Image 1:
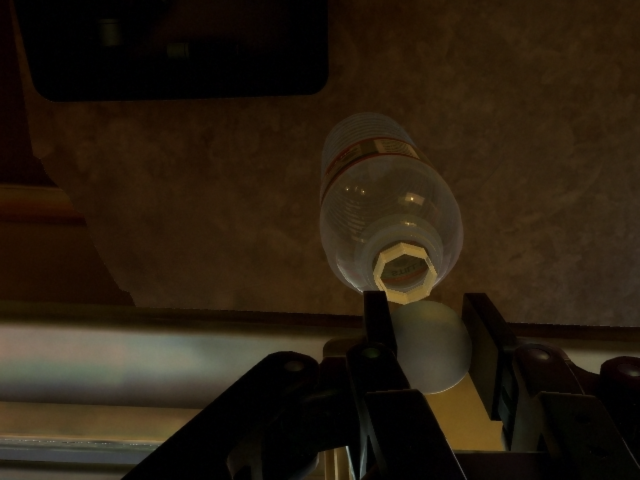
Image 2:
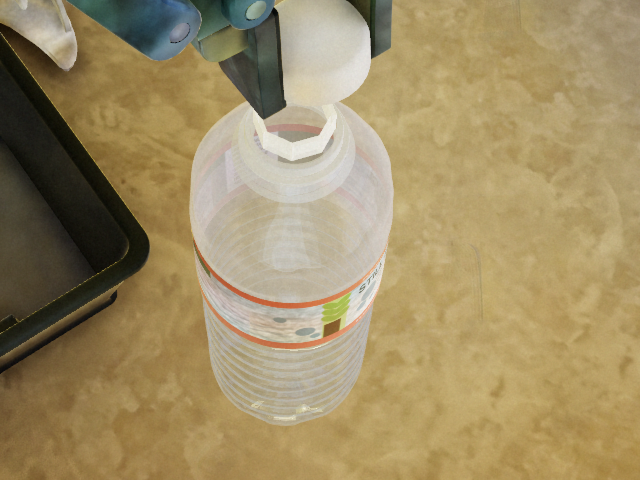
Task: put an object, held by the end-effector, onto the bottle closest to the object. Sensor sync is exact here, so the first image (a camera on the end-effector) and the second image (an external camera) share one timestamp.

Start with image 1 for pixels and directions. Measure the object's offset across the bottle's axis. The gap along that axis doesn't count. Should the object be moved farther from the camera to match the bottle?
No

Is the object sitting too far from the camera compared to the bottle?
Yes

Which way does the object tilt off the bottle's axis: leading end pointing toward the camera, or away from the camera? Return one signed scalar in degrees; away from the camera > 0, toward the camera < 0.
4
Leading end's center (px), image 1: (422, 340)
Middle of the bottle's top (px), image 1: (406, 278)
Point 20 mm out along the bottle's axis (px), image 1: (414, 305)
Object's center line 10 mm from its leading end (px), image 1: (427, 356)
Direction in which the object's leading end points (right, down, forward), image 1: [0.03, -0.32, 0.95]
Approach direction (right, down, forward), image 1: [0.00, -0.39, 0.92]
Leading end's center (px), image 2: (314, 60)
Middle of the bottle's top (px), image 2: (295, 111)
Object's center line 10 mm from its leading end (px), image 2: (313, 35)
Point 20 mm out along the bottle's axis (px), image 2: (296, 70)
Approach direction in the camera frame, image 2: [-0.04, 0.44, 0.89]
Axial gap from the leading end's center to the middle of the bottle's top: 31 mm
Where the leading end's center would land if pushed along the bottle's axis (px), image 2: (310, 125)
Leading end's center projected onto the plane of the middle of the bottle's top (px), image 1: (407, 293)

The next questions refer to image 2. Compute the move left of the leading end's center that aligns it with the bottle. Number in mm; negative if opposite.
5

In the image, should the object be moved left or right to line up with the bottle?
Left
